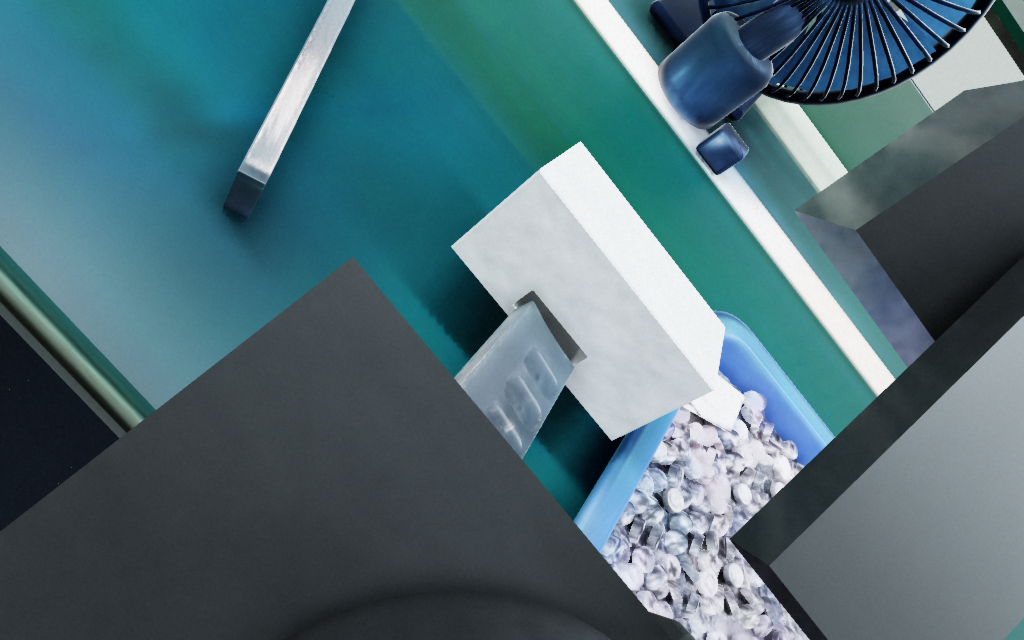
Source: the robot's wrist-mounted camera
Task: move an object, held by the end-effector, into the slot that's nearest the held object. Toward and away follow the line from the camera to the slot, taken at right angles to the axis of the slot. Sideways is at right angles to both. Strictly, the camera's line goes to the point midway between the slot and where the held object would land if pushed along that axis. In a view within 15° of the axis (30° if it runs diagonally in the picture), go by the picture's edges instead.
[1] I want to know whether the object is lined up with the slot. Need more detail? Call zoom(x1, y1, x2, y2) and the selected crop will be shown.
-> zoom(450, 240, 660, 450)
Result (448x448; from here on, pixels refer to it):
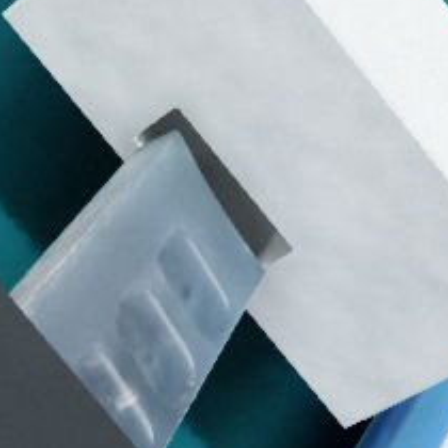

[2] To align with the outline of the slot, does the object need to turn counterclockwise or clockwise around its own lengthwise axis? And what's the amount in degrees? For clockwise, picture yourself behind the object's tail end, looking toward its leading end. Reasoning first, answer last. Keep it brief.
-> Across its leading end, its midline runs from (156, 137) to (246, 281)
Matched to the slot, that would run from (147, 143) to (256, 276)
So it's rolled about 8° clockwise
Answer: counterclockwise, 8°

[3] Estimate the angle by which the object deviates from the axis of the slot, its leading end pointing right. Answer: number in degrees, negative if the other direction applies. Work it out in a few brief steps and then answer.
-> Leading end at (202, 210)
50 mm back along its center line: (104, 347)
If it were straight, that would be at (104, 348)
The difference has a component of 0.6 px left
At about 6.23 px/mm, that's 0.6 / 6.23 = 0.1 mm
Its tail end leans asin(0.1 / 50) = 0° that way
Answer: 0

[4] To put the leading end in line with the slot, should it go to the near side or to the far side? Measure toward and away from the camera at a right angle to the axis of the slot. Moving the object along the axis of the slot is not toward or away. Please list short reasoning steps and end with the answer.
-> Leading end at (202, 210), slot at (212, 194)
Gap along the axis ≈ 1.9 mm
Pushed straight in, it lands at (205, 205)
Its miss has a component of 14.0 px to the far side
Scale that way ≈ 4.38 px/mm
Offset = 14.0 / 4.38 = 3.2 mm
Answer: near side

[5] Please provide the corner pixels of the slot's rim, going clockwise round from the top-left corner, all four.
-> (132, 138), (176, 106), (294, 250), (247, 278)

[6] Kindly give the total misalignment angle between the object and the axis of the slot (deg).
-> 0°
